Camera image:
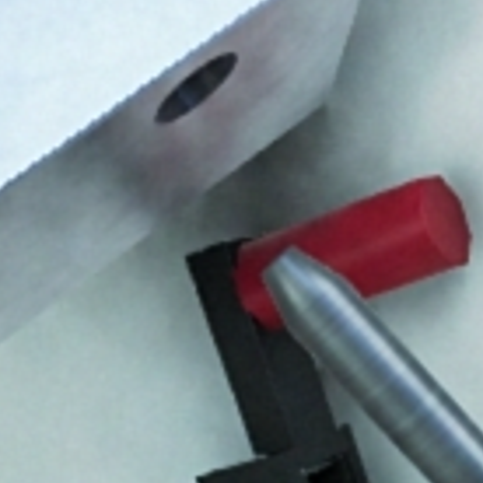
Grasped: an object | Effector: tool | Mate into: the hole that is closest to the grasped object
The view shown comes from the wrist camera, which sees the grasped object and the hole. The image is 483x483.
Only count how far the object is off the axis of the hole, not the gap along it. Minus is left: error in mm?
-5.0 mm
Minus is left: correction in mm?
5.0 mm
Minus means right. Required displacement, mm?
-5.0 mm
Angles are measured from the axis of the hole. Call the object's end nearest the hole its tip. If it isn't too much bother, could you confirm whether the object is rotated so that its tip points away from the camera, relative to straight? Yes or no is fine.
No
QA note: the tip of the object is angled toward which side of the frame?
Left
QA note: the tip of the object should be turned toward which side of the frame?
Right
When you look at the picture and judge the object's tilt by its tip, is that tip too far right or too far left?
The tip is too far left.
